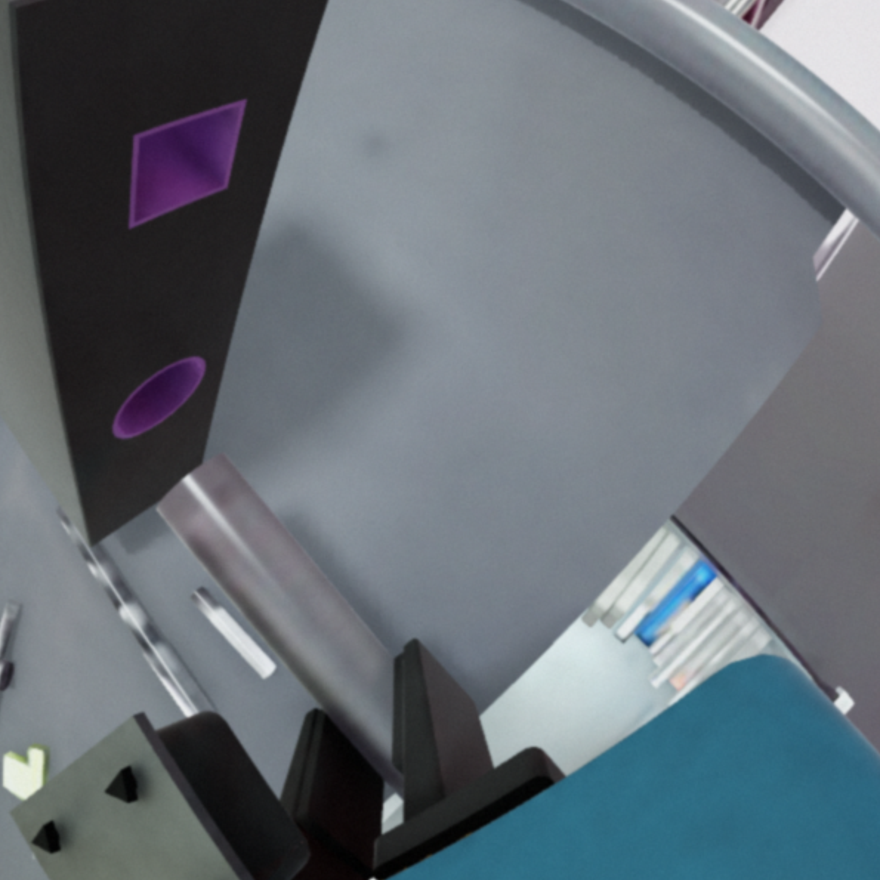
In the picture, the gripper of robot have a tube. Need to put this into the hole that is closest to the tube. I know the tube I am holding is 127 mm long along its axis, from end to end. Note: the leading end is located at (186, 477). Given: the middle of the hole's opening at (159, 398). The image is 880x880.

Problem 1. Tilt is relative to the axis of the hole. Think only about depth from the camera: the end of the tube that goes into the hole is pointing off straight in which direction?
Toward the camera
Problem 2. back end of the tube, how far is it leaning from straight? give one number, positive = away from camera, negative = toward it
+6°
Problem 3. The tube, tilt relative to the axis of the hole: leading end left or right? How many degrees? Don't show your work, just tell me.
1° left
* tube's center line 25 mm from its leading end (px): (254, 561)
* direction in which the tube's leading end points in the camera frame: [-0.63, -0.77, -0.02]
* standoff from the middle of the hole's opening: 20.7 mm
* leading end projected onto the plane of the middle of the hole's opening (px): (136, 412)
